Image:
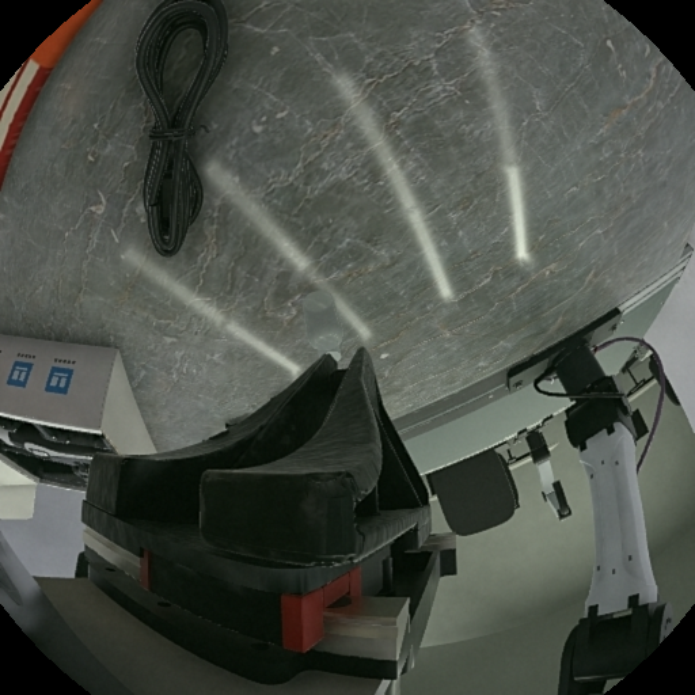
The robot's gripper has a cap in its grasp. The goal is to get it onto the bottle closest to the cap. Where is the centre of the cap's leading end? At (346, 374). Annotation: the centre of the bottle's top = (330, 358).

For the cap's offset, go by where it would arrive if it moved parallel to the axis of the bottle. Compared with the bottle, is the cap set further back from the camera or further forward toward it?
Further forward

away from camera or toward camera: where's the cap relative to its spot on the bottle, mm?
toward camera, 6.7 mm

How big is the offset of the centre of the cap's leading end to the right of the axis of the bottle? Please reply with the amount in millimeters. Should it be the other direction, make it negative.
5.8

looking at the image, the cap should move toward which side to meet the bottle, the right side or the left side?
the left side

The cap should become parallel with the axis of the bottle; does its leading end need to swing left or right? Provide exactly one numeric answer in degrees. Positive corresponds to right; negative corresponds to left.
-10

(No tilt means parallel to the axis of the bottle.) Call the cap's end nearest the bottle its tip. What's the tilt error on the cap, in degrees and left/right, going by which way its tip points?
10° right

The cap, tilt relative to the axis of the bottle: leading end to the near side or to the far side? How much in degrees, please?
7° to the near side

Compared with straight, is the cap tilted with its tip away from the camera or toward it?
It's tilted with its tip toward the camera.
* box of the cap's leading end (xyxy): [330, 368, 361, 380]
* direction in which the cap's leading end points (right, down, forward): [-0.05, -0.88, 0.47]
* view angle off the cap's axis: 67°

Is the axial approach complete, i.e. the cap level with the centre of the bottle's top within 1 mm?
no
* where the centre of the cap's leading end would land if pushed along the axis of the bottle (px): (339, 348)
